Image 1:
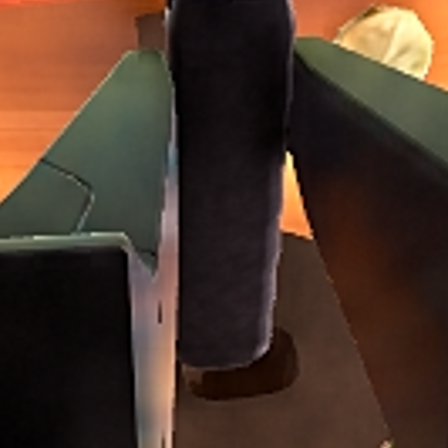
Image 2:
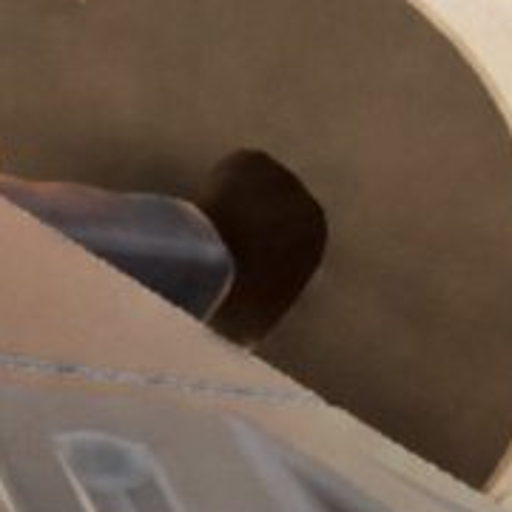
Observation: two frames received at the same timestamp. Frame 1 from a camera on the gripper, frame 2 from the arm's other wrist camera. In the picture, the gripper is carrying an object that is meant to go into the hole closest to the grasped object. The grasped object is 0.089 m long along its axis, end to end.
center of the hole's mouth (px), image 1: (240, 362)
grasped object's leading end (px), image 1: (218, 358)
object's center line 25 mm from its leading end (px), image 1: (225, 234)
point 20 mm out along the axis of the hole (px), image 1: (246, 297)
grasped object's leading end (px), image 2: (194, 292)
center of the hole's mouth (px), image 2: (234, 256)
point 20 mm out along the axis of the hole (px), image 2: (83, 297)
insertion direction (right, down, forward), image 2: [0.58, 0.00, 0.82]
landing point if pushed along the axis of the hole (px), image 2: (211, 287)
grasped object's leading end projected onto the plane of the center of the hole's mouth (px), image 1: (218, 365)
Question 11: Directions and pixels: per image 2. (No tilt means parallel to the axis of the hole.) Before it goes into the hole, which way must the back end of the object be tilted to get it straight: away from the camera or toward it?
The back end must be tilted 5° toward the camera.
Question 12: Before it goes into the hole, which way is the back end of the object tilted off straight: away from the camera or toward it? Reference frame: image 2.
The back end is tilted 5° away from the camera.
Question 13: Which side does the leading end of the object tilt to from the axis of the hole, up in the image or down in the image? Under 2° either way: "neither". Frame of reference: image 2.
down
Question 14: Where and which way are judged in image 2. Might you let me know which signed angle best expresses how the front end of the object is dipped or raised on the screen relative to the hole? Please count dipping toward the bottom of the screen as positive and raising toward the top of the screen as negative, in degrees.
+13°
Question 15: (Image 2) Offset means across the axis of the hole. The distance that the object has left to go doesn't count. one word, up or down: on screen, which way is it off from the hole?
down
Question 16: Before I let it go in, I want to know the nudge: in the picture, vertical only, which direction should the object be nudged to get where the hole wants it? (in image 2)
Up
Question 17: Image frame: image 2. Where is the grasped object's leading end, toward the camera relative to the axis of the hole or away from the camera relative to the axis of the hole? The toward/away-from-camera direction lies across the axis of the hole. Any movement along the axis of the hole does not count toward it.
away
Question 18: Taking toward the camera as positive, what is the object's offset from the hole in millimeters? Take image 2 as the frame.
-2.7 mm
